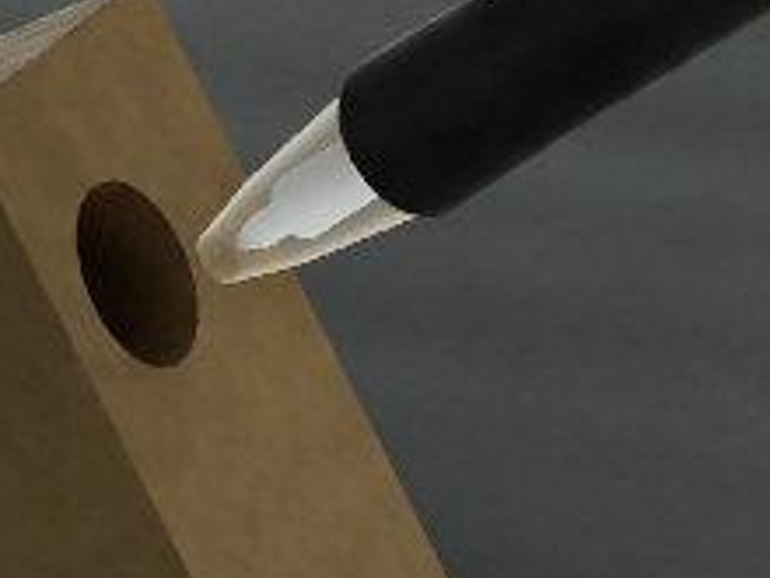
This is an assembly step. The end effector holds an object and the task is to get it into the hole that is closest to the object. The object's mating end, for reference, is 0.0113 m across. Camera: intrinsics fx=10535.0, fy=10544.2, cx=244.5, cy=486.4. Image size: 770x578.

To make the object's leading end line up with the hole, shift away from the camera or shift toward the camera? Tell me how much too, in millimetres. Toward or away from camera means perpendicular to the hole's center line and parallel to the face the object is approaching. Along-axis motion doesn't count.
Toward, 5 mm
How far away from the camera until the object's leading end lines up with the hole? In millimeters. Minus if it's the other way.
-5
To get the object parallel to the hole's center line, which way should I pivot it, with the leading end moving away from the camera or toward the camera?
Toward
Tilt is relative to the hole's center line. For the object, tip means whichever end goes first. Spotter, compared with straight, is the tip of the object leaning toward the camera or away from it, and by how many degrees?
Away from the camera, 5°
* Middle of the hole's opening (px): (137, 274)
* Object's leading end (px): (217, 258)
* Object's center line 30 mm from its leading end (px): (536, 55)
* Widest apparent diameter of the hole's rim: 199 px
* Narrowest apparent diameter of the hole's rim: 106 px
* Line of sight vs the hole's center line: 58°
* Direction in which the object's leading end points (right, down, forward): [-0.68, 0.42, 0.60]
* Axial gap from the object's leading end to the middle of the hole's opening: 3 mm
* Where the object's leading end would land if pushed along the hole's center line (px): (180, 273)
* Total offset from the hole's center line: 5 mm
